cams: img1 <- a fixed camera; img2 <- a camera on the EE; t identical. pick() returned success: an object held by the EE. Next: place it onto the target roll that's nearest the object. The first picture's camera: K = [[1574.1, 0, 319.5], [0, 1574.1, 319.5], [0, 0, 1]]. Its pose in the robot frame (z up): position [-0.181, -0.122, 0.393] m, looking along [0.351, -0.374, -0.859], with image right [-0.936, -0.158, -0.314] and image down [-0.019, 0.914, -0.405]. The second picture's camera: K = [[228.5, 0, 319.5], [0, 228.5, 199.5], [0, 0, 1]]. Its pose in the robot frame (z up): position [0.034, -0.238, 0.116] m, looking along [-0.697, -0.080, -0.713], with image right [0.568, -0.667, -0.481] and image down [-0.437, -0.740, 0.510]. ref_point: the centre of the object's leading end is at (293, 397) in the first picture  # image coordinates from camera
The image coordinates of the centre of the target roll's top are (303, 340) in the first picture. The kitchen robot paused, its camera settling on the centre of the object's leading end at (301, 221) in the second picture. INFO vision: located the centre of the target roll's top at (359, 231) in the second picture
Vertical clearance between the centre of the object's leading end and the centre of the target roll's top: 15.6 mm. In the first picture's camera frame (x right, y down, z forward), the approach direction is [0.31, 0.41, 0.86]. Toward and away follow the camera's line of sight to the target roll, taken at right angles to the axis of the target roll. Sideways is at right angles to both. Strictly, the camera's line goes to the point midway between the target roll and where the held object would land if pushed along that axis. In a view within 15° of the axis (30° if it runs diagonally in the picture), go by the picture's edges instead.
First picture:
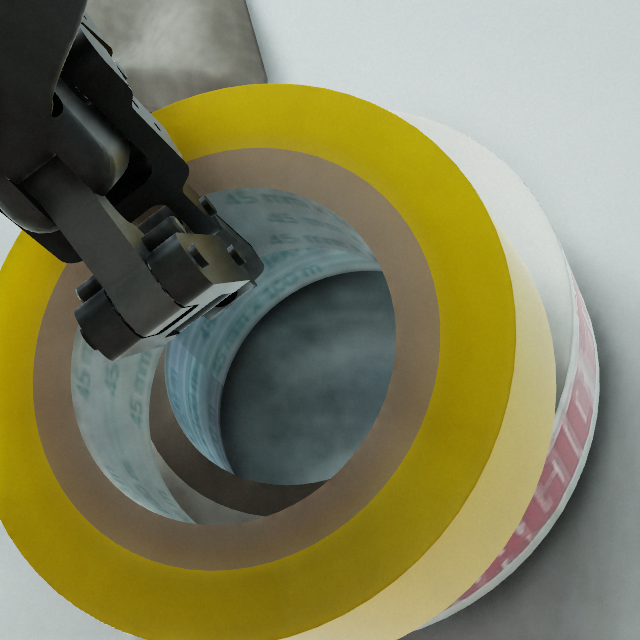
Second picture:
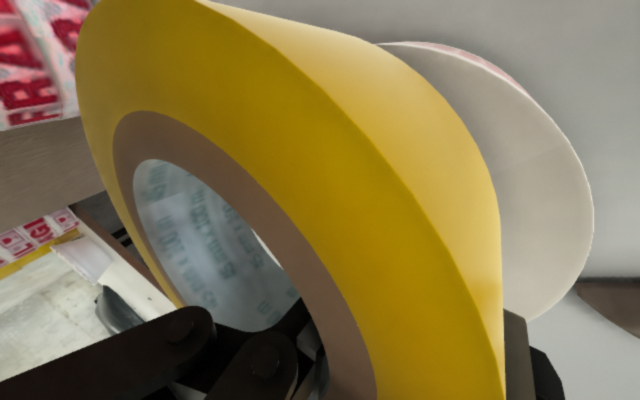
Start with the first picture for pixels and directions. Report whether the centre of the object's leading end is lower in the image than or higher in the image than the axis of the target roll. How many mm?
lower, 22.4 mm
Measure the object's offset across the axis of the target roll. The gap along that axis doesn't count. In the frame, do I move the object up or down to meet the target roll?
up
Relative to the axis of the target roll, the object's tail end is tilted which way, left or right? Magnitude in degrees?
left, 1.6 degrees
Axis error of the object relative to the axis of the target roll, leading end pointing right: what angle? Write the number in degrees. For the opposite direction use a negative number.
1.6
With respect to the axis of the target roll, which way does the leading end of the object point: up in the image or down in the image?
up
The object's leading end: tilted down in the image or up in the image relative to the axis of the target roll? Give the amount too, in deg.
up, 6.8 degrees
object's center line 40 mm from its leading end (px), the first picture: (229, 352)
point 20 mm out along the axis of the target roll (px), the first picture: (277, 308)
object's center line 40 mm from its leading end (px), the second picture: (217, 288)
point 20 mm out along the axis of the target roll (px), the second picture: (341, 262)
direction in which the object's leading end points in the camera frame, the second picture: [0.55, -0.41, 0.72]
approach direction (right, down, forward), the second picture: [0.48, -0.51, 0.71]
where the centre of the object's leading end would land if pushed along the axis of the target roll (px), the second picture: (319, 202)
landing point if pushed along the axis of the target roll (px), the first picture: (313, 419)
